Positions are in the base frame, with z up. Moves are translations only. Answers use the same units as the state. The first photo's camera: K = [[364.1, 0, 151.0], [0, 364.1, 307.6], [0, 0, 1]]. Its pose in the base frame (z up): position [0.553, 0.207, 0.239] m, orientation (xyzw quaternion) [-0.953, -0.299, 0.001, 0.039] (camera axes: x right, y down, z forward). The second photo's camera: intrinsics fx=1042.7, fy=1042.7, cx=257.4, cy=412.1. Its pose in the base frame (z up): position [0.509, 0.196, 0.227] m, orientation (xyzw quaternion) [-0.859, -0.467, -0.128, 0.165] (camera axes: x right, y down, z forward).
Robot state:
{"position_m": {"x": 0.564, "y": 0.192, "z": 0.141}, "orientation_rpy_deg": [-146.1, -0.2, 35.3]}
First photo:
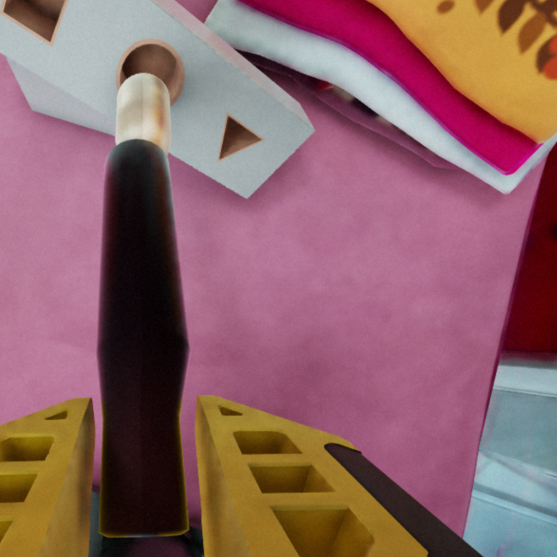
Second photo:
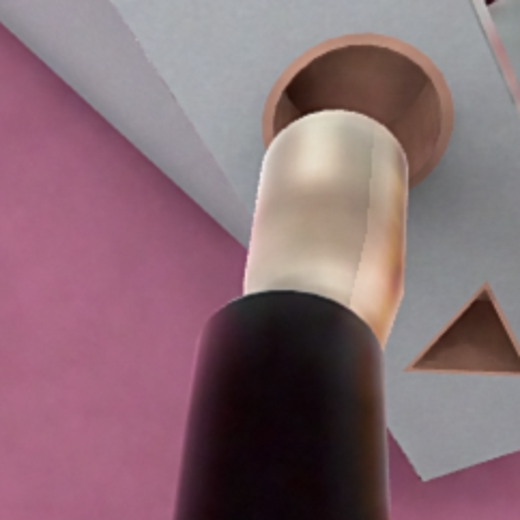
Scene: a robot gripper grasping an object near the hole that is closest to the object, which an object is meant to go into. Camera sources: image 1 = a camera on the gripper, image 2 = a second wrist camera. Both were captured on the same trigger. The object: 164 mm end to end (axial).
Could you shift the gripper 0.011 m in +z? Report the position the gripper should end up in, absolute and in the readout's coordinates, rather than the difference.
{"x": 0.564, "y": 0.192, "z": 0.152}
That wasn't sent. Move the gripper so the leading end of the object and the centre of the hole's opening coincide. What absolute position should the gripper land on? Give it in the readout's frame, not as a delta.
{"x": 0.558, "y": 0.206, "z": 0.134}
